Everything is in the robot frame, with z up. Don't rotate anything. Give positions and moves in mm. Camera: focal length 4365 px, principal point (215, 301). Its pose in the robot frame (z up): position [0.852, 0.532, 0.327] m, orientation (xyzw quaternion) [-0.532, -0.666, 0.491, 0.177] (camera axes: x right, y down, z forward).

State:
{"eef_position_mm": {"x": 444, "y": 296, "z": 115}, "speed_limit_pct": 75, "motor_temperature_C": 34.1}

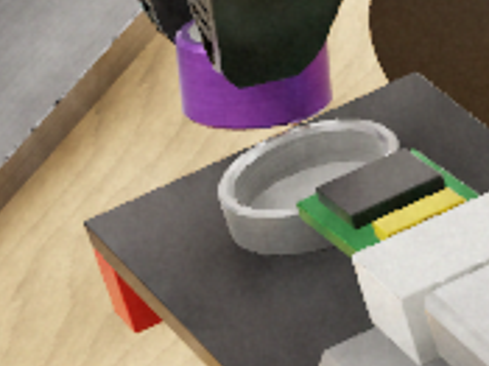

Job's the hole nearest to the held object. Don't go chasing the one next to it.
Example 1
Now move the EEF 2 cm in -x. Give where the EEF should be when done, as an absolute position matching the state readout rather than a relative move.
{"x": 424, "y": 296, "z": 115}
